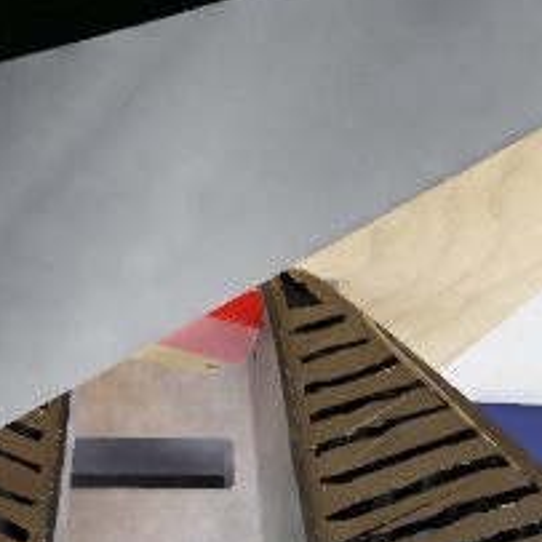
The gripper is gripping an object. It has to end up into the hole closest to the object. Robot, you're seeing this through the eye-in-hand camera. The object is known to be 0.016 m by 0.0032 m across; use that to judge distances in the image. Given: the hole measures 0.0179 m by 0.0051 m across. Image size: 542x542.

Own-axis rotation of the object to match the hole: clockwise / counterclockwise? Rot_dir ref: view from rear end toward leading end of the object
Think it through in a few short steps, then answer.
Across its leading end, its midline runs from (99, 336) to (209, 364)
Matched to the hole, that would run from (97, 349) to (211, 351)
So it's rolled about 14° clockwise
Answer: counterclockwise
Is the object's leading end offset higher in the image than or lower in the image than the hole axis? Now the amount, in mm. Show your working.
Leading end at (154, 350), hole at (143, 462)
Gap along the axis ≈ 9.7 mm
Pushed straight in, it lands at (152, 377)
Its miss has a component of 85.7 px up in the image
Scale that way ≈ 9.77 px/mm
Offset = 85.7 / 9.77 = 8.8 mm
Answer: higher, 8.8 mm
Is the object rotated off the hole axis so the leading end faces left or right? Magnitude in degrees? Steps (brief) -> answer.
Leading end at (154, 350)
10 mm back along its center line: (160, 329)
If it were straight, that would be at (156, 320)
The difference has a component of 3.3 px right
At about 11.0 px/mm, that's 3.3 / 11.0 = 0.3 mm
Its rear end leans asin(0.3 / 10) = 2° that way, so its leading end points left
Answer: left, 2°
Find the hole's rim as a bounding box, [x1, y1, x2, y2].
[52, 436, 234, 489]
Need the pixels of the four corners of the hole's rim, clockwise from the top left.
(53, 436), (233, 438), (234, 489), (52, 487)
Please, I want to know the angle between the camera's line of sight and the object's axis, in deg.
11°
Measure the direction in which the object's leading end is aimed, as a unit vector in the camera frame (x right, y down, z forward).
[-0.01, 0.24, 0.97]
